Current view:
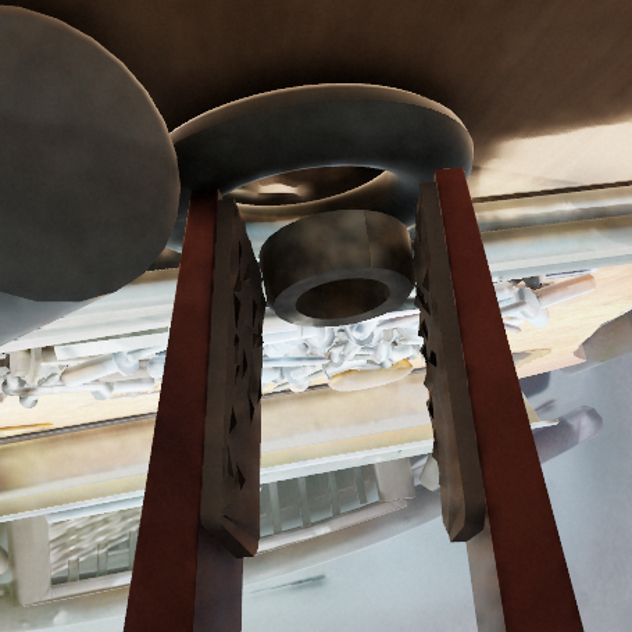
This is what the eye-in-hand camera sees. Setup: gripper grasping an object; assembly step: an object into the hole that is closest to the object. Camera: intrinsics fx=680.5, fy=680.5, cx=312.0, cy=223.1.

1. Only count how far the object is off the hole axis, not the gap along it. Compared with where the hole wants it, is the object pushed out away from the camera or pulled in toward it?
Pushed out
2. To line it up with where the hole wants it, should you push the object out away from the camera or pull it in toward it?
Pull in
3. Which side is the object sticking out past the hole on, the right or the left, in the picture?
right
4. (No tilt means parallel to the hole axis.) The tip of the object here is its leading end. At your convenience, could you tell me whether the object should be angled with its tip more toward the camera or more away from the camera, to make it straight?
Toward
